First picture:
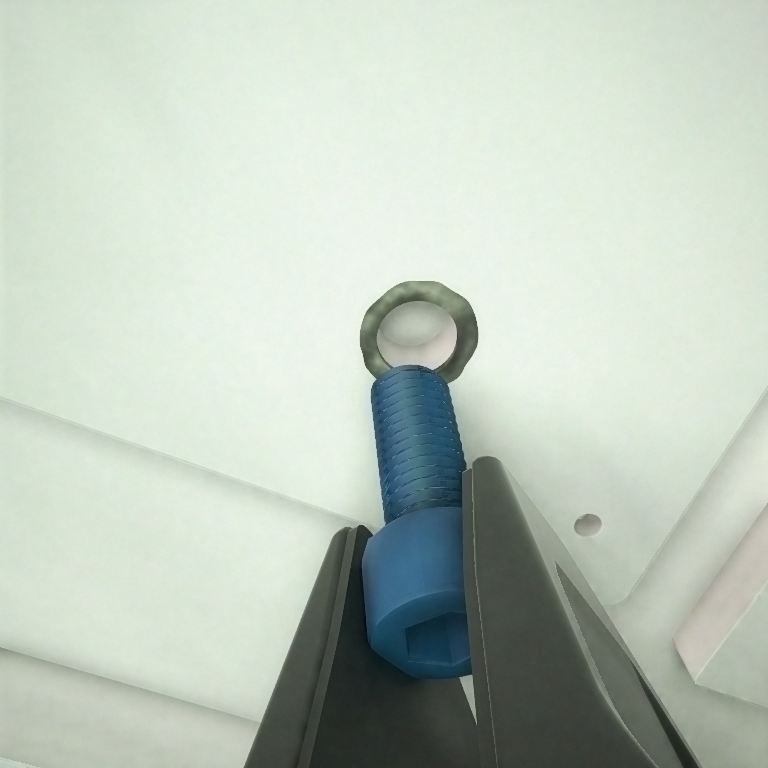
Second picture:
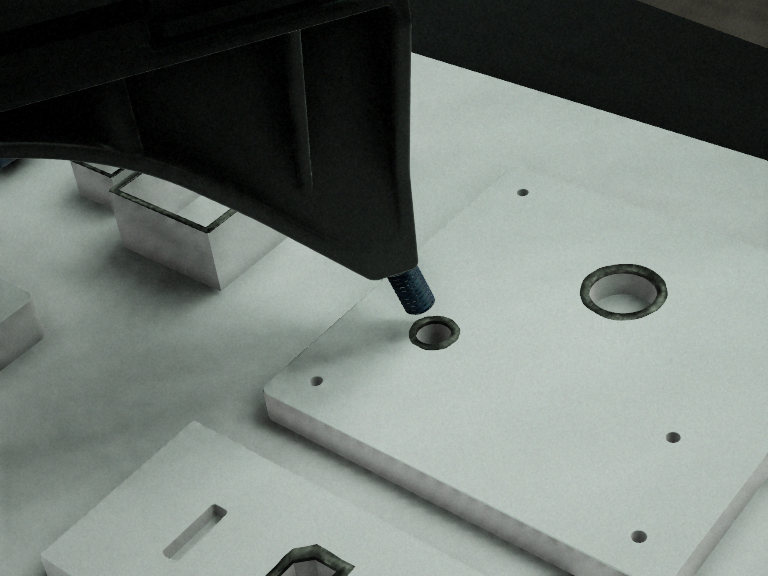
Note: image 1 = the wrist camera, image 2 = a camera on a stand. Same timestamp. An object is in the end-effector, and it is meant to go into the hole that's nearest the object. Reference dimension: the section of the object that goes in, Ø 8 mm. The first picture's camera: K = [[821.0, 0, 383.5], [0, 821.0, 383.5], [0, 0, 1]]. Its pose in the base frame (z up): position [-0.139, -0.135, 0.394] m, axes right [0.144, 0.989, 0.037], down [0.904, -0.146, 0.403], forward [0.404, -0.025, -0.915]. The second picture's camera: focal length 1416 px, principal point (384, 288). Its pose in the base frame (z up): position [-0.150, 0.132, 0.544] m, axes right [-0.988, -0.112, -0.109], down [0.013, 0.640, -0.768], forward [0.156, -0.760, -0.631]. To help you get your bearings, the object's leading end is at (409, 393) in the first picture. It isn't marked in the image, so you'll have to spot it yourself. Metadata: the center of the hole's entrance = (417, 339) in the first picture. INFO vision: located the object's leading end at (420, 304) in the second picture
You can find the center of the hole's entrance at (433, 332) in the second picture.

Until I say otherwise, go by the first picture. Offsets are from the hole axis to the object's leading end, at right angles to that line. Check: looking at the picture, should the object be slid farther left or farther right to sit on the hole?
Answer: Farther right
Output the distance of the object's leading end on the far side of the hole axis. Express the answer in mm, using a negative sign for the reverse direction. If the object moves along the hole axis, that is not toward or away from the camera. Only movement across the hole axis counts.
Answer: 3
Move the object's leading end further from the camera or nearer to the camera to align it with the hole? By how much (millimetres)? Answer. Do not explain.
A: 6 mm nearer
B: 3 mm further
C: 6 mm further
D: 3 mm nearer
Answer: D
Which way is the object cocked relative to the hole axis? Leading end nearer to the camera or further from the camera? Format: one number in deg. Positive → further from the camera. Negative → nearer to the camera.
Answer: -17.5
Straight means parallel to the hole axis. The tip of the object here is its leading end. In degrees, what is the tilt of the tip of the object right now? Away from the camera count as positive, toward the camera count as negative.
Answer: -17.5°
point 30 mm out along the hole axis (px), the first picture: (446, 479)
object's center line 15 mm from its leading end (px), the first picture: (428, 505)
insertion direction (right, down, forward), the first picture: [-0.04, -0.40, 0.91]
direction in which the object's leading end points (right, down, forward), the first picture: [-0.09, -0.65, 0.75]
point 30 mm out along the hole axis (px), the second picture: (422, 237)
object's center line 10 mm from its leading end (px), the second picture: (404, 275)
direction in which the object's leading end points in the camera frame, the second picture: [0.40, 0.72, 0.56]
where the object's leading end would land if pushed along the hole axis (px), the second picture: (423, 327)
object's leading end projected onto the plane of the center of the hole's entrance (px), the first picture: (405, 365)
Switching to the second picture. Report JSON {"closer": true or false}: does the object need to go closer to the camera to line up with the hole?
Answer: {"closer": true}
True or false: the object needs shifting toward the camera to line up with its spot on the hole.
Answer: True
